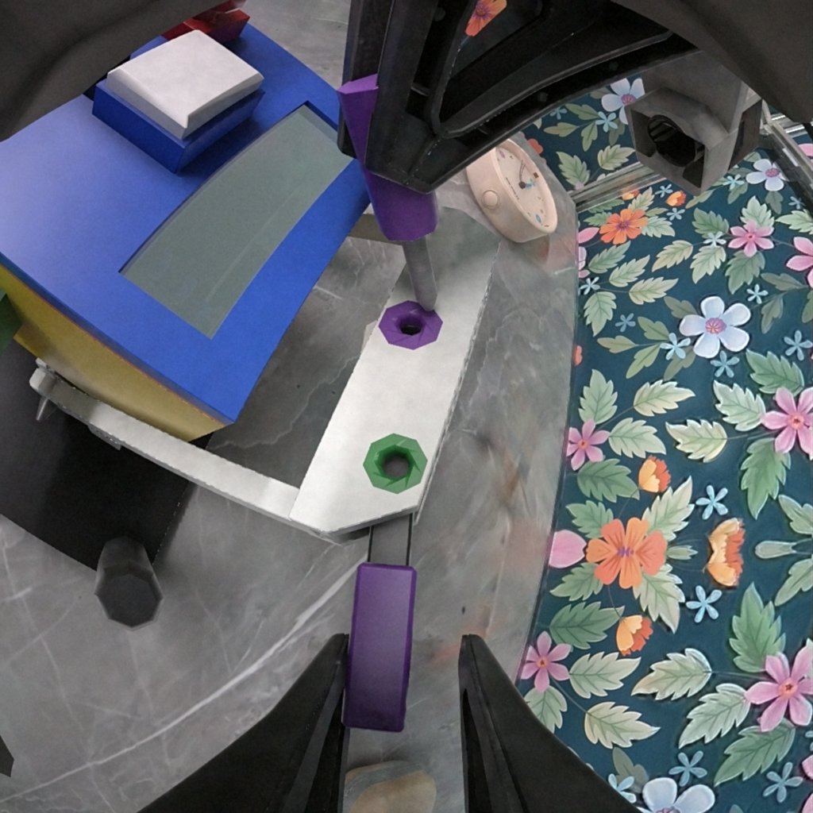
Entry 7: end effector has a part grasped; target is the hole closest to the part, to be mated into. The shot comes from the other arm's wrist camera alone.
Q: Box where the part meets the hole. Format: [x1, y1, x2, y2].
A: [370, 220, 510, 360]
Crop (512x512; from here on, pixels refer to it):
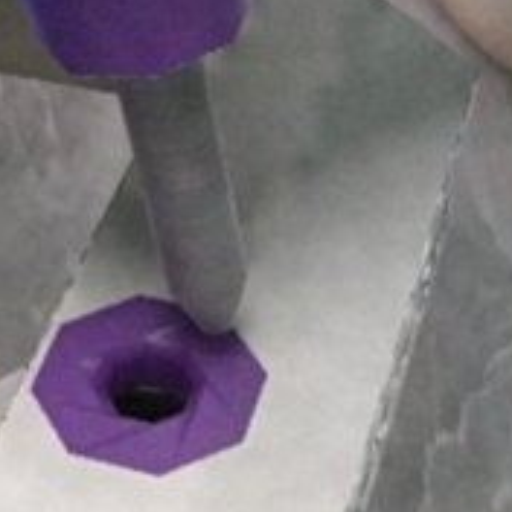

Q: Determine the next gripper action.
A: Swing the part's back end 11 degrees right and 2 degrees toward the camera, pivoting on its leading end. Move the part 5.1 mm left and 2.4 mm toward the camera. Then guide it straight in.

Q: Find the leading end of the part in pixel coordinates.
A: (217, 324)

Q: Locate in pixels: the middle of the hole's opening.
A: (149, 381)

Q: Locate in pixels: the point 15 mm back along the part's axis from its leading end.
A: (183, 174)

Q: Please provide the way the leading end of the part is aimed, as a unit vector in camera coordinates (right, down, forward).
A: [0.20, 0.50, 0.84]

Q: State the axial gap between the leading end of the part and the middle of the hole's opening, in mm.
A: 4.1 mm

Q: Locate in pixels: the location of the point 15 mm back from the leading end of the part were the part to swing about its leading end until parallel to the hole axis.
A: (223, 178)

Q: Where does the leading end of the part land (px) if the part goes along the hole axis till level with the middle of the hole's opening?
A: (216, 358)

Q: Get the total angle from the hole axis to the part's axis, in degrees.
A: 11 degrees
